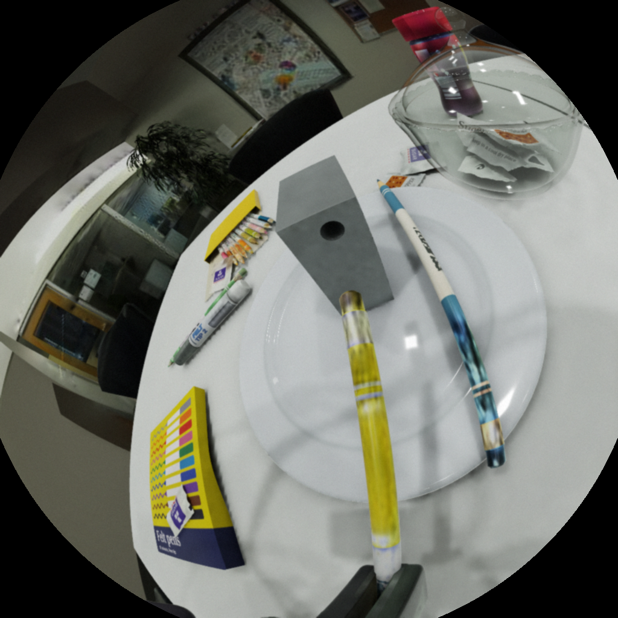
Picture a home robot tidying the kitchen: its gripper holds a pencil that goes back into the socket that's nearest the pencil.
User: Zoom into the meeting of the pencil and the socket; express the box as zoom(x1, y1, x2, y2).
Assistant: zoom(240, 180, 440, 380)
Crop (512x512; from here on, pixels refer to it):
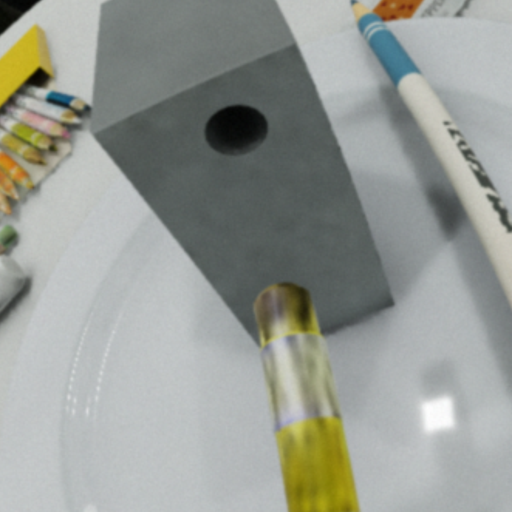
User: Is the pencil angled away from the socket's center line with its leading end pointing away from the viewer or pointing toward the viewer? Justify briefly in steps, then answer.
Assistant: Leading end at (280, 294)
20 mm back along its center line: (314, 458)
If it were straight, that would be at (311, 452)
The difference has a component of 7.8 px away from the viewer
At about 3.42 px/mm, that's 7.8 / 3.42 = 2.3 mm
Its back end leans asin(2.3 / 20) = 7° that way, so its leading end points toward the viewer
Final answer: toward
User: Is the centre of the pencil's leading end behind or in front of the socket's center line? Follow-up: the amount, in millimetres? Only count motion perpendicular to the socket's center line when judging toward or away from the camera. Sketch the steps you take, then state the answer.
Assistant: Leading end at (280, 294), socket at (236, 131)
Gap along the axis ≈ 25.4 mm
Pushed straight in, it lands at (249, 157)
Its miss has a component of 29.0 px away from the viewer
Scale that way ≈ 5.41 px/mm
Offset = 29.0 / 5.41 = 5.4 mm
Final answer: 5.4 mm behind
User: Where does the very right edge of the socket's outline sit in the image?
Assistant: (267, 124)
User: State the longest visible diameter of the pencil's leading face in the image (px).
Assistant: 58
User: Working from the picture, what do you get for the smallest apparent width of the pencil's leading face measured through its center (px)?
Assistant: 29
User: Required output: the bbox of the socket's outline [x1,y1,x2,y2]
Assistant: [204, 105, 267, 155]
